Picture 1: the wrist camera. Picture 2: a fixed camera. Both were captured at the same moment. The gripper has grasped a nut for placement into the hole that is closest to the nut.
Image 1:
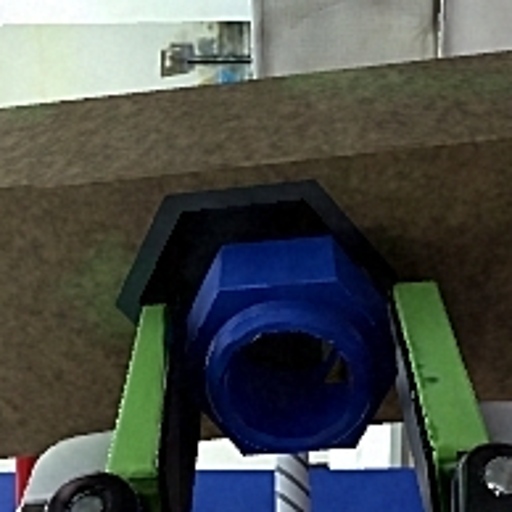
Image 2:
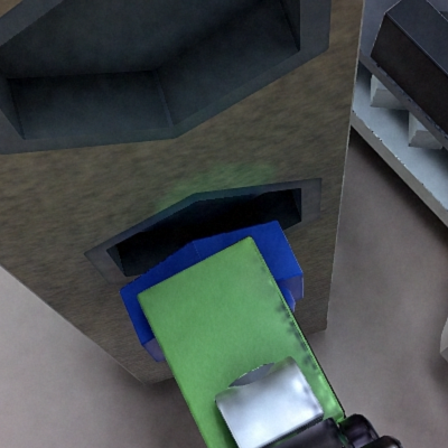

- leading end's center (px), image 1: (286,321)
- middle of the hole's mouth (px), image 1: (255,290)
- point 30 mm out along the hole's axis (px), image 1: (261,439)
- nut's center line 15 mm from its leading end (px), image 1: (289,384)
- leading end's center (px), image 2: (203,267)
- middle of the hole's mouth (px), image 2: (208,234)
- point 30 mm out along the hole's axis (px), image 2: (253,377)
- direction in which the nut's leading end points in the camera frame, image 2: [-0.39, -0.87, 0.31]
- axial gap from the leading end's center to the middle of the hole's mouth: 4.8 mm
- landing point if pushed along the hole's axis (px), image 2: (196,246)
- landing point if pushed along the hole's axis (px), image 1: (284,301)

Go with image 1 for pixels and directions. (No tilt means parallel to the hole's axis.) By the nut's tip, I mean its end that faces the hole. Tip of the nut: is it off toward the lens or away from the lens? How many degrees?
Away from the lens, 7°

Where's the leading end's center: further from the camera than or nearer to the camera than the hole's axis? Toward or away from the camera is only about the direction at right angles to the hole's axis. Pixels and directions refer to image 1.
further
